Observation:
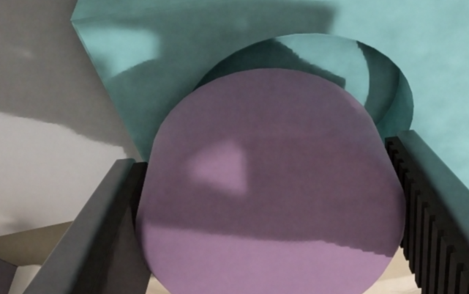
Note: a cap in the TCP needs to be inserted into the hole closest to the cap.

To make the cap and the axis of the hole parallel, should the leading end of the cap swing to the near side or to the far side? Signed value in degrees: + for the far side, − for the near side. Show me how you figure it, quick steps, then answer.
Leading end at [267, 167]
20 mm back along its center line: [273, 225]
If it were straight, that would be at [273, 237]
The difference has a component of 10.3 px to the near side
At about 2.55 px/mm, that's 10.3 / 2.55 = 4.0 mm
Its back end leans asin(4.0 / 20) = 12° that way, so its leading end points to the far side
Answer: -12
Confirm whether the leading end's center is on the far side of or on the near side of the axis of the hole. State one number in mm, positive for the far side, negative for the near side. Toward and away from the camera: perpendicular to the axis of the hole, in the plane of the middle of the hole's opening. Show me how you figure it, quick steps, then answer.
Leading end at [267, 167], hole at [299, 129]
Gap along the axis ≈ 6.8 mm
Pushed straight in, it lands at [266, 146]
Its miss has a component of 13.3 px to the far side
Scale that way ≈ 2.71 px/mm
Offset = 13.3 / 2.71 = 4.9 mm
Answer: +4.9
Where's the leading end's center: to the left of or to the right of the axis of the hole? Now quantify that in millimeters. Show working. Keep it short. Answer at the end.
Leading end at [267, 167], hole at [299, 129]
Gap along the axis ≈ 6.8 mm
Pushed straight in, it lands at [266, 146]
Its miss has a component of 35.1 px left
Scale that way ≈ 3.96 px/mm
Offset = 35.1 / 3.96 = 8.9 mm
Answer: 8.9 mm left
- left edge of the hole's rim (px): [185, 142]
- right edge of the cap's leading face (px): [379, 153]
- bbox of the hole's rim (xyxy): [183, 33, 413, 198]
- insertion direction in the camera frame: [-0.08, -0.72, 0.69]
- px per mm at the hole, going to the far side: 2.8
